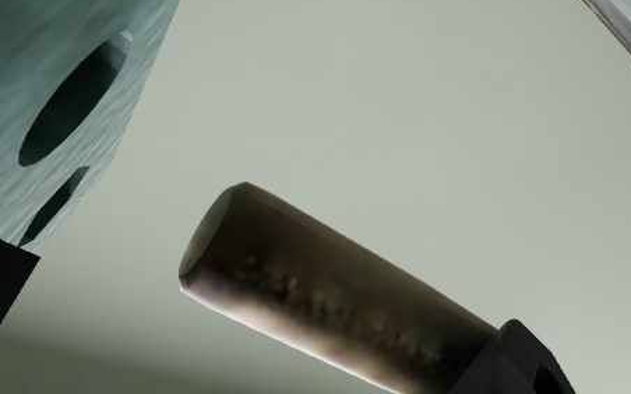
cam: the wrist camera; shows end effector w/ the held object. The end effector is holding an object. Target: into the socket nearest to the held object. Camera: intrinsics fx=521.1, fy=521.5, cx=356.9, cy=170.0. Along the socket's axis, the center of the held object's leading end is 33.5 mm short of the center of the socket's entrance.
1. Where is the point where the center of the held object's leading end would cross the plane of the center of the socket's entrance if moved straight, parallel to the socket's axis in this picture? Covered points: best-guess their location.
[50, 130]
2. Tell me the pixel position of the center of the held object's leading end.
[205, 230]
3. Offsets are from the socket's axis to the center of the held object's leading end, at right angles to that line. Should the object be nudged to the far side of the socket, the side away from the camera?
Yes
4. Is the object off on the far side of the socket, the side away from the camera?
No
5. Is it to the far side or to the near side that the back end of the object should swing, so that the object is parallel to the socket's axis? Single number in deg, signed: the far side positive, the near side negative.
-6
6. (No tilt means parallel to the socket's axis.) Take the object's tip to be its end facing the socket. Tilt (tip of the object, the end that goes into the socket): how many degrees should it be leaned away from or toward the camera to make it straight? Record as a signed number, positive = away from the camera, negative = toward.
6°
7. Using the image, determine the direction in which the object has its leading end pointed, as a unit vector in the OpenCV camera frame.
[-0.78, -0.51, -0.36]
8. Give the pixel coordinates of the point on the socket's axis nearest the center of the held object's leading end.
[227, 198]
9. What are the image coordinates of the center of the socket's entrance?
[79, 98]
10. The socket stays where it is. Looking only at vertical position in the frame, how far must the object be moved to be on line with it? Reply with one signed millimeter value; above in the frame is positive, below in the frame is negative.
+7.7 mm
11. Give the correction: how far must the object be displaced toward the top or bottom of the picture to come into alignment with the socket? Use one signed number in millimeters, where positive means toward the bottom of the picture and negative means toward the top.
-7.7 mm
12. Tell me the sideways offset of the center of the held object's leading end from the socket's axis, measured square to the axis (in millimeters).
8.0
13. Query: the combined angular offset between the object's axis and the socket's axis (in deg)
8
